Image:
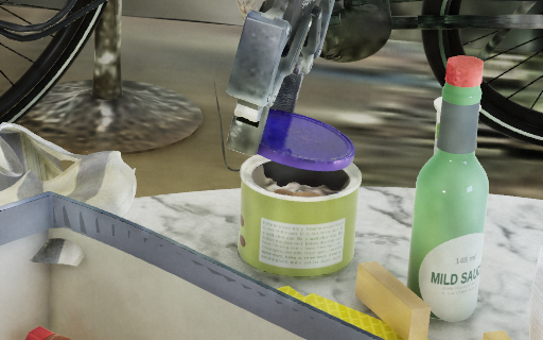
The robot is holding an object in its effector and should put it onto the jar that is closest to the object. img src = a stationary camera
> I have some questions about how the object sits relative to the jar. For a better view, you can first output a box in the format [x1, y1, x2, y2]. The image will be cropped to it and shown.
[160, 20, 410, 270]
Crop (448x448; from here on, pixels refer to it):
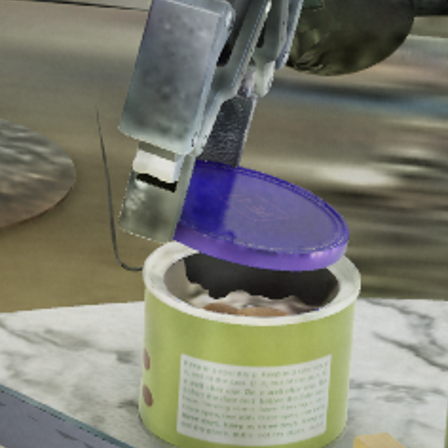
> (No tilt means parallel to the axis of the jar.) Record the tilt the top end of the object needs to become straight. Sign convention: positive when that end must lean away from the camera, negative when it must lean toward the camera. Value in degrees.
-2°
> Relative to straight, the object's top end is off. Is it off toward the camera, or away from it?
away
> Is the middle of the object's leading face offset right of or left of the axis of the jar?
left
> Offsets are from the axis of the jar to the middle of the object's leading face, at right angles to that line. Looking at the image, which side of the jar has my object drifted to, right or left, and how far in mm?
Left, 7 mm
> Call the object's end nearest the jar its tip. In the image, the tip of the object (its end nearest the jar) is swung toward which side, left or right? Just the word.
left
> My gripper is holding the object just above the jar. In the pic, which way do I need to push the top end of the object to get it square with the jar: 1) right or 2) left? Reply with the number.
2
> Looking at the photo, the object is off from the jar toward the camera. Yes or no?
Yes
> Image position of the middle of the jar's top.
x=252, y=272
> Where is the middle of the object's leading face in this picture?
x=237, y=222
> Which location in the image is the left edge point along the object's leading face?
x=129, y=194
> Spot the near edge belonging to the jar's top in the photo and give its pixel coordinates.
x=249, y=318
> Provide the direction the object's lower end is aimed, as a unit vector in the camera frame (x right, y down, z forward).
[-0.25, 0.90, 0.36]
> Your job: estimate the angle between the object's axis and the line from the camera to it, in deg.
70
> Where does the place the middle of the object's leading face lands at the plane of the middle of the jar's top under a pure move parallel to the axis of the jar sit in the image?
x=234, y=276
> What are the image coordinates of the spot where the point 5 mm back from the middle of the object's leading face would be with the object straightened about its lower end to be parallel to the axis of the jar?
x=238, y=210
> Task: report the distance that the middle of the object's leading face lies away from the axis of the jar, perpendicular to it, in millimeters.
8
